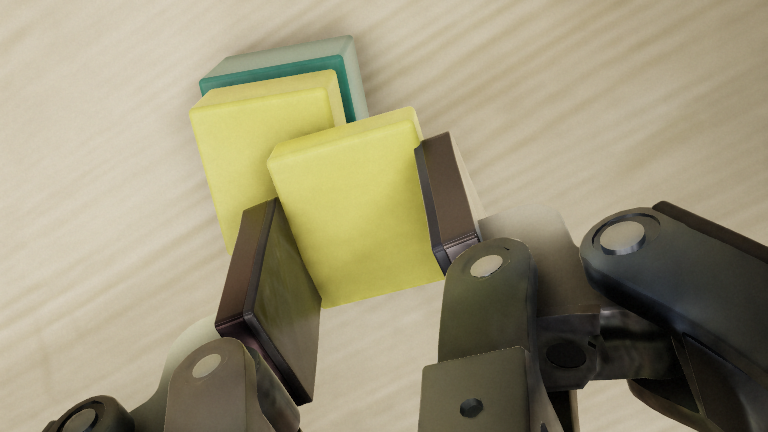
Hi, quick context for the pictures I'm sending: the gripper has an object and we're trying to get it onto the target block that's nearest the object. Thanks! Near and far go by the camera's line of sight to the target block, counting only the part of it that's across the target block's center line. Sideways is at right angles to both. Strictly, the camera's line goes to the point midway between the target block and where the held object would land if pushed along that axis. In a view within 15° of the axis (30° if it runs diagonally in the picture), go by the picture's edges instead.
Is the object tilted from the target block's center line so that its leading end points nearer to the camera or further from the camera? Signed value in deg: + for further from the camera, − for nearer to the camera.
1
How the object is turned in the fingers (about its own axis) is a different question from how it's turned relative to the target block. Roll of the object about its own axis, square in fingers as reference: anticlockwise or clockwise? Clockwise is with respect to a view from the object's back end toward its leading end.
clockwise
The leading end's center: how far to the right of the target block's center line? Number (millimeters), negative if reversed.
19
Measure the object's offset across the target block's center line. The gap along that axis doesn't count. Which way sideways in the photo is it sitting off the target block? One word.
right
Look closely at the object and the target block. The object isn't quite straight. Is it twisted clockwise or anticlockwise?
anticlockwise
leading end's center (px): [368, 199]
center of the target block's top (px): [274, 176]
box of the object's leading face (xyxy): [274, 103, 458, 286]
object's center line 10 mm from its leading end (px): [364, 218]
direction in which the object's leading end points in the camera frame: [0.05, -0.38, 0.92]
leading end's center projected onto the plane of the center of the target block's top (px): [369, 195]
